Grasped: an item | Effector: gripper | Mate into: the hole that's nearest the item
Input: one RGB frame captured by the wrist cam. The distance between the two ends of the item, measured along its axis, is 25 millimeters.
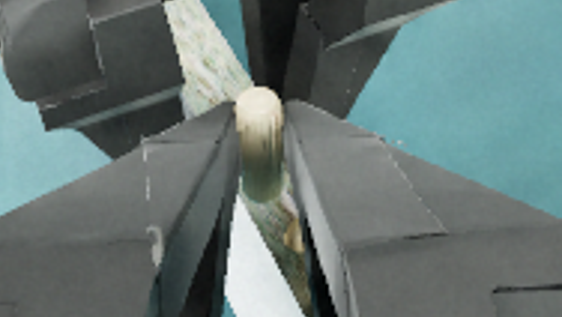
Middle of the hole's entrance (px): (305, 234)
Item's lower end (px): (262, 192)
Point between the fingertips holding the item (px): (261, 107)
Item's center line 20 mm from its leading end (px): (258, 117)
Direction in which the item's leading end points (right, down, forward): [0.03, 0.74, 0.67]
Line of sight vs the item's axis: 39°
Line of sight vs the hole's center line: 37°
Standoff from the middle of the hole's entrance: 10 mm
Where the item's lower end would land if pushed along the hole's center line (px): (264, 225)
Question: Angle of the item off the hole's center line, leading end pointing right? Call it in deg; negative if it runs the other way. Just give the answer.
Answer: 0
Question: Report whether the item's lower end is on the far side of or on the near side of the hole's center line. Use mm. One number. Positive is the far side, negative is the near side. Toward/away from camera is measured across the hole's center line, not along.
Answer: +2
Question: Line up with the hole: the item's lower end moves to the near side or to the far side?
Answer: Near side
